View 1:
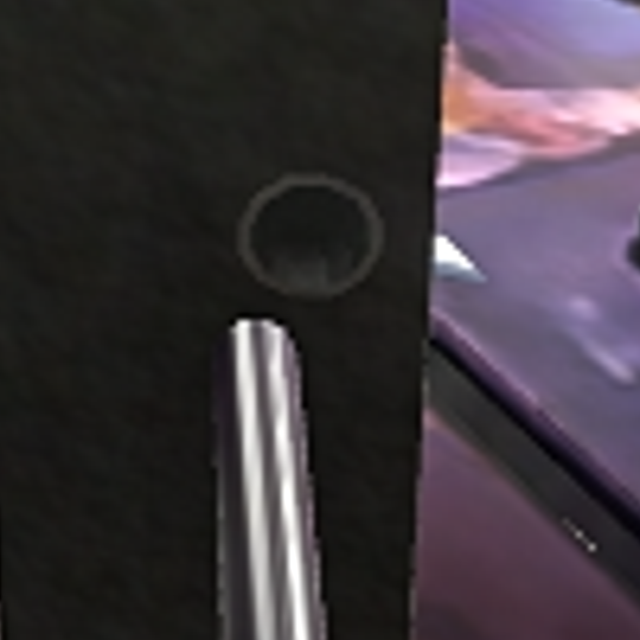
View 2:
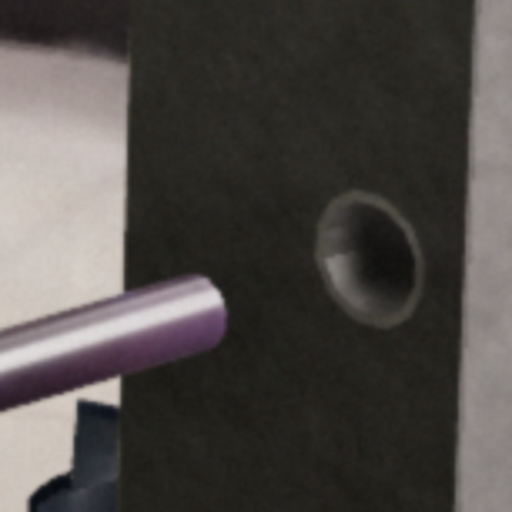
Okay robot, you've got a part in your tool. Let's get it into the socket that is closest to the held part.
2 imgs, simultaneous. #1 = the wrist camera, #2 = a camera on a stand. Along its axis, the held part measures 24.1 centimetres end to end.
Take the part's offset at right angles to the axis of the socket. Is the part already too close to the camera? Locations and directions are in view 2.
No
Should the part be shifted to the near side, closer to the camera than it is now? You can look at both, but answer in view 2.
Yes
